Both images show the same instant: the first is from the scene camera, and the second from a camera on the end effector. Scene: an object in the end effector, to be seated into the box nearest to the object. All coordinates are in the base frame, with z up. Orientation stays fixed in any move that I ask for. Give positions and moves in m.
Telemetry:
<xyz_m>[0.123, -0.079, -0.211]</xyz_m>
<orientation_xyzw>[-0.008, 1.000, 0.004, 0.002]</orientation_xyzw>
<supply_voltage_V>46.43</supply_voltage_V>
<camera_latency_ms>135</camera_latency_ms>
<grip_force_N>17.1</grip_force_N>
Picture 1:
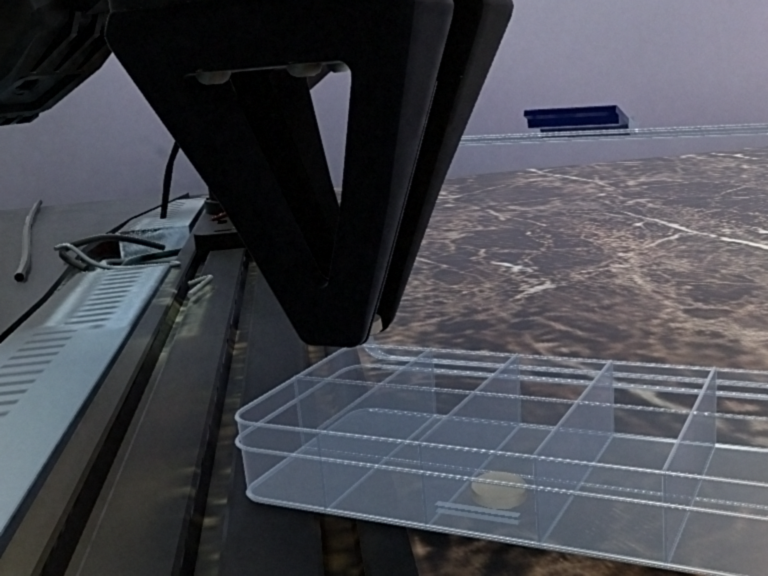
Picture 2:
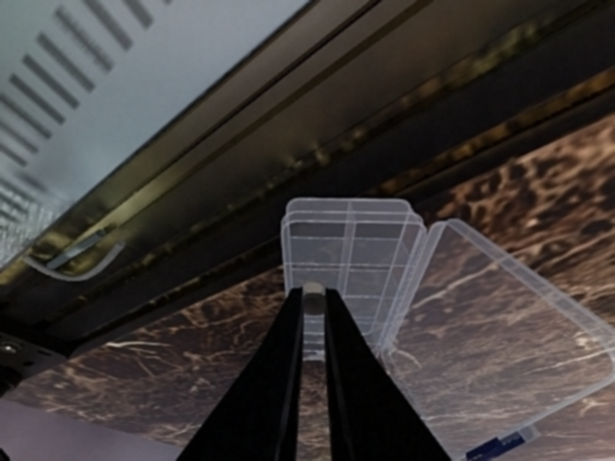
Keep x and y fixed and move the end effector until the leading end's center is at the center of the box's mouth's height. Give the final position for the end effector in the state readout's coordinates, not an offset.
[0.123, -0.079, -0.228]
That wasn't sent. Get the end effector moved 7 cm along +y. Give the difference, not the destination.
[0.000, 0.070, 0.000]
